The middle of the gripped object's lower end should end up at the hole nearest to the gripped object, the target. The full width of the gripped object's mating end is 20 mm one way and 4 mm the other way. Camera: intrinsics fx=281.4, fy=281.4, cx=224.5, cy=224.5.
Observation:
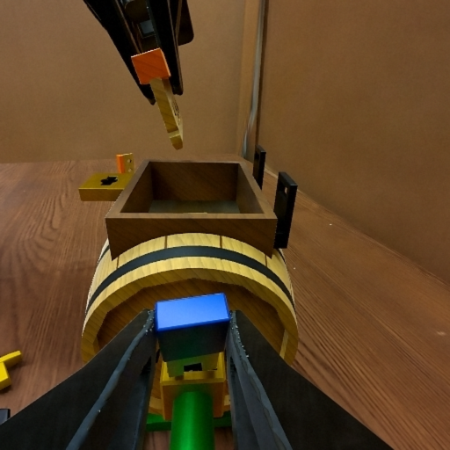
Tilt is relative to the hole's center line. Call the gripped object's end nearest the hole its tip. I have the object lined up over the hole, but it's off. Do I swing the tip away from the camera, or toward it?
Toward the camera.
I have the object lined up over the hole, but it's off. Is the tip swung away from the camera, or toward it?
Away from the camera.
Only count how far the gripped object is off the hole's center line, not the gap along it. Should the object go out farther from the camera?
Yes
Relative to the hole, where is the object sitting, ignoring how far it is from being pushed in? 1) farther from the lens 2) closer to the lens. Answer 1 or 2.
2
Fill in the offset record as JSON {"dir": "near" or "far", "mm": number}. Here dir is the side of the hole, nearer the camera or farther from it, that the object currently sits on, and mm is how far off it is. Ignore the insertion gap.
{"dir": "near", "mm": 4}
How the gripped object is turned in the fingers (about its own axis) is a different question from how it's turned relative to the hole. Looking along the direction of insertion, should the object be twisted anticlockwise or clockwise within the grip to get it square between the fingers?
clockwise
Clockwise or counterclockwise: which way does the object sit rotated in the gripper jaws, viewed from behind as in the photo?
Counterclockwise
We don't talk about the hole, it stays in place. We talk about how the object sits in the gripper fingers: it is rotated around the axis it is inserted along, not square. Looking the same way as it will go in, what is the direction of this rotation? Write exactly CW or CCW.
CCW
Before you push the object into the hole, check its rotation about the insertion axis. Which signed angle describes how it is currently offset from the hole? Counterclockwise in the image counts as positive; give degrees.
+7°
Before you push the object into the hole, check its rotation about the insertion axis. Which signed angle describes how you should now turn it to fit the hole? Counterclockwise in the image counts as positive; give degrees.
-7°
